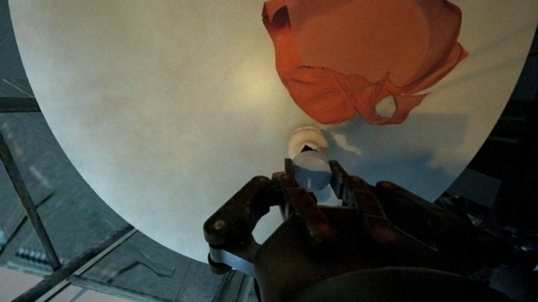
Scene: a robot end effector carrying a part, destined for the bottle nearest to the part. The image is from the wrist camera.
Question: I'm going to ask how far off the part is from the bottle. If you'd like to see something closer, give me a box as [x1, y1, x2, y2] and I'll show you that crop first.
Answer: [250, 110, 350, 210]
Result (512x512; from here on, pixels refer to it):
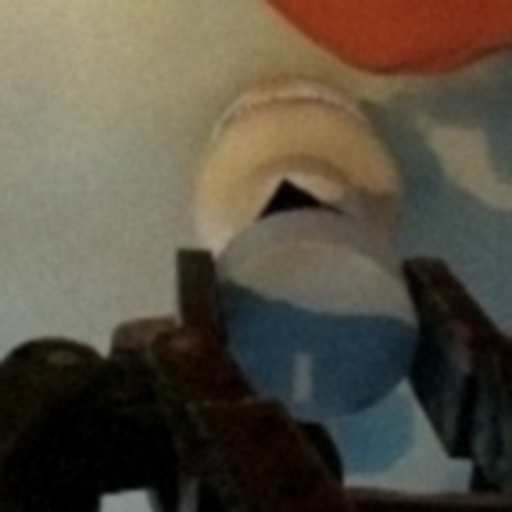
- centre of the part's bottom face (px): (304,296)
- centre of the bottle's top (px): (297,235)
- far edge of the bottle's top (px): (303,295)
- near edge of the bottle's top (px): (291,173)
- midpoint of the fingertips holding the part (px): (300,296)
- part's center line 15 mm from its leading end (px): (309,336)
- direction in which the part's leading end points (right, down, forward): [0.16, -0.41, 0.90]
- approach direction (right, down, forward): [0.20, -0.28, 0.94]

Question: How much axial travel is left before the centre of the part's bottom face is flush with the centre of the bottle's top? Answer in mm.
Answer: Can't tell exactly from this far: roughly 18 to 40 mm. A closer look would help.
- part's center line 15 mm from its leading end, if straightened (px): (307,326)

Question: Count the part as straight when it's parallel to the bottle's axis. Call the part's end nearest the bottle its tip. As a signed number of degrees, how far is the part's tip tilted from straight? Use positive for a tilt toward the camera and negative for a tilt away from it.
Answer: +8.4°
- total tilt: 8.4°
